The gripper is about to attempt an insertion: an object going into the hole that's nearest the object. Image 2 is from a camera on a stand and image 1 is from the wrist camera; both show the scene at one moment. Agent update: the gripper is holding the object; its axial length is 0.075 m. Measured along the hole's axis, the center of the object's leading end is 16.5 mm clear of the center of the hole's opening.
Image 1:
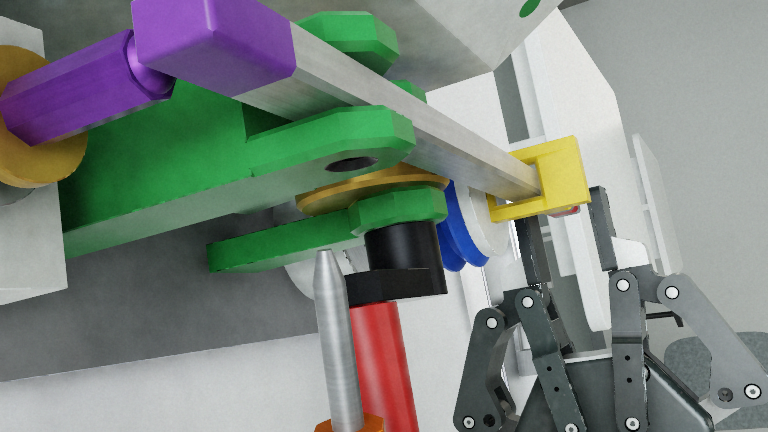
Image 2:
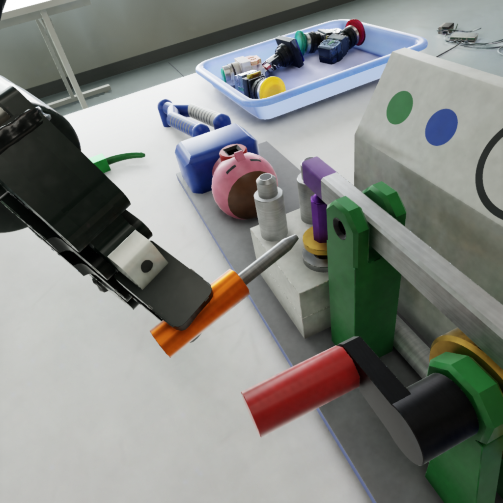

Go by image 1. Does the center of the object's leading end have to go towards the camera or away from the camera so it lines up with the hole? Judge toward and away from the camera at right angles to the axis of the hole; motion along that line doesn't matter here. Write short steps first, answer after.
Image 1: leading end at x=324, y=249, hole at x=351, y=164
Image 2: leading end at x=296, y=236, hole at x=339, y=228
Let g be the gap along the axis, d the offset away from image 1's camera, and s the offset to the right in image 1
s ≈ -7.5 mm
In image 1 it looks 14.3 mm out along the axis: 0.97 g + 0.24 d + 0.01 s = 14.3
In image 2 it looks -4.2 mm across the axis (down is positive): 0.95 d - 0.31 s = -4.2
Solving: g = 16.5 mm, d = -6.9 mm
Final answer: Away
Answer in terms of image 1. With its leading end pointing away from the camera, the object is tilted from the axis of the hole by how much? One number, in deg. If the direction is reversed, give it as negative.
-15
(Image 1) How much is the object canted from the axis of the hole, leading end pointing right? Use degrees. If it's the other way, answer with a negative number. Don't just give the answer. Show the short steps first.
Leading end at x=324, y=249
30 mm back along its center line: x=346, y=410
If it were straight, that would be at x=351, y=421
The difference has a component of 4.5 px left
At about 5.66 px/mm, that's 4.5 / 5.66 = 0.8 mm
Its rear end leans asin(0.8 / 30) = 2° that way, so its leading end points right
Final answer: 2
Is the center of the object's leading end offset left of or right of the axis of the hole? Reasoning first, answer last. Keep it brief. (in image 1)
Leading end at x=324, y=249, hole at x=351, y=164
Gap along the axis ≈ 16.5 mm
Pushed straight in, it lands at x=310, y=161
Its miss has a component of 39.8 px left
Scale that way ≈ 5.33 px/mm
Offset = 39.8 / 5.33 = 7.5 mm
Final answer: Left
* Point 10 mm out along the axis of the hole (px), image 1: x=359, y=214
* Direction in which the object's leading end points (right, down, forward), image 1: [-0.13, -0.99, -0.10]
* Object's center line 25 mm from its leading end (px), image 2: x=254, y=270
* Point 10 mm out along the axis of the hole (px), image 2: x=319, y=237
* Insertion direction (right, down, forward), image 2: [0.91, -0.37, 0.20]
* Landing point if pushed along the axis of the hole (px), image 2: x=328, y=223
